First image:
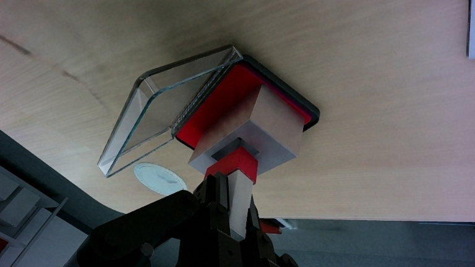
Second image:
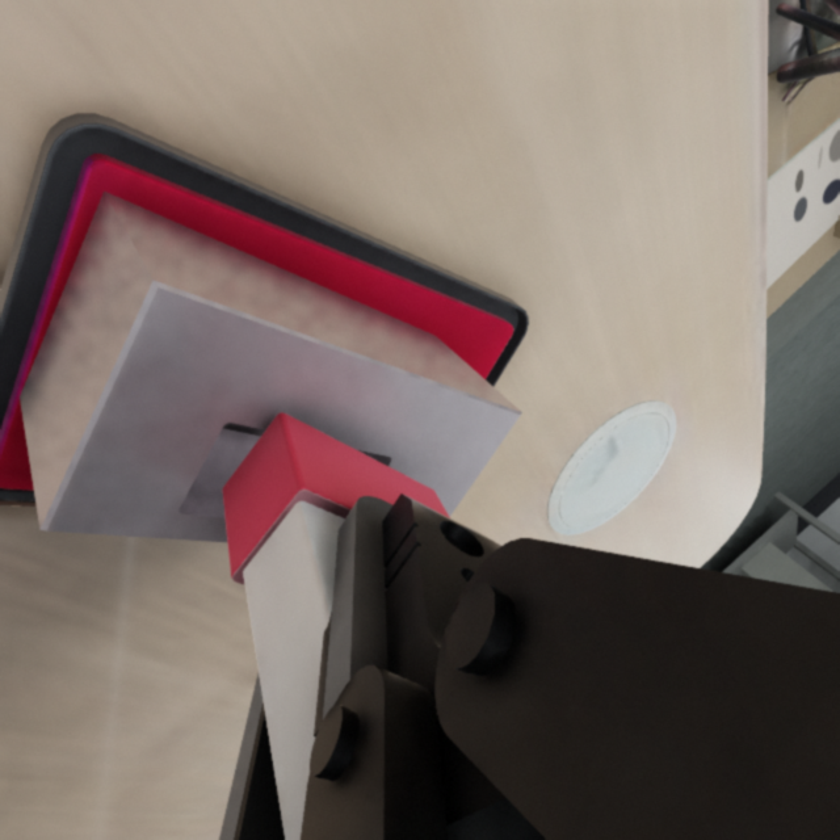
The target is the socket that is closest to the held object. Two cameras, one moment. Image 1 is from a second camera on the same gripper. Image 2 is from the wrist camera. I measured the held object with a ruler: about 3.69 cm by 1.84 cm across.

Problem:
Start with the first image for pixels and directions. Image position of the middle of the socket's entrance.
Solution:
[233, 154]
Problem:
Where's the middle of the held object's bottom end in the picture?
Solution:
[231, 165]
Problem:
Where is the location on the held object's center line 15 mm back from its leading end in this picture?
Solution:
[228, 179]
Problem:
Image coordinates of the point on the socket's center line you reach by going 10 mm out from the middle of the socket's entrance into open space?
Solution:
[230, 164]
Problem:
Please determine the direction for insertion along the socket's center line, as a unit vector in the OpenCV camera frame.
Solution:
[0.28, -0.71, 0.64]
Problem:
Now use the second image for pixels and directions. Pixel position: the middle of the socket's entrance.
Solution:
[295, 483]
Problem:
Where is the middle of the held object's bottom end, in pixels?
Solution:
[335, 490]
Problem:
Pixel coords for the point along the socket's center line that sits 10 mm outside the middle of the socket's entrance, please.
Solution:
[316, 518]
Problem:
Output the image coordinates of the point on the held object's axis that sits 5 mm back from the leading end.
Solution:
[341, 507]
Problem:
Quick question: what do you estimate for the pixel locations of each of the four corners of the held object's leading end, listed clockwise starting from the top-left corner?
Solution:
[280, 410], [436, 490], [381, 556], [219, 490]
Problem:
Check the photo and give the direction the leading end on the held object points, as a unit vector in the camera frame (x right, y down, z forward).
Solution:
[-0.32, -0.50, 0.81]
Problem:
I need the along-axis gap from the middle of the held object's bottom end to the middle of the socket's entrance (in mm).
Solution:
6 mm
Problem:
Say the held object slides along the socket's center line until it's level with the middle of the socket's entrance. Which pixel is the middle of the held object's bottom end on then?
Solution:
[323, 471]
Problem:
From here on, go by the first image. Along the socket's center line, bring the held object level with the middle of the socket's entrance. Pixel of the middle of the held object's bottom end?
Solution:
[234, 159]
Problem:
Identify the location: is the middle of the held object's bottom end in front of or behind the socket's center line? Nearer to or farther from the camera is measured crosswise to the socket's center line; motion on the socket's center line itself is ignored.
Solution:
behind
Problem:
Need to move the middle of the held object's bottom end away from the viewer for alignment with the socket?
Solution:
no
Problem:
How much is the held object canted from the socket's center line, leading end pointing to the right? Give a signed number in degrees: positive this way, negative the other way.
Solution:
-5
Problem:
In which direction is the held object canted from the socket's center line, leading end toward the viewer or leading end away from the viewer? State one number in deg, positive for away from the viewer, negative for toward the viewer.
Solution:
13
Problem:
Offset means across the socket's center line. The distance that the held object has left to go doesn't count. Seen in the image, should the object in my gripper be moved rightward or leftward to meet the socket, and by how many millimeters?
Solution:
Leftward, 1 mm
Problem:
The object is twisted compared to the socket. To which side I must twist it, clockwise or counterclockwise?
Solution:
Counterclockwise
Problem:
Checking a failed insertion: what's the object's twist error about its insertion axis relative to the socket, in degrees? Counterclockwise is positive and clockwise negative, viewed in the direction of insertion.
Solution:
-7°
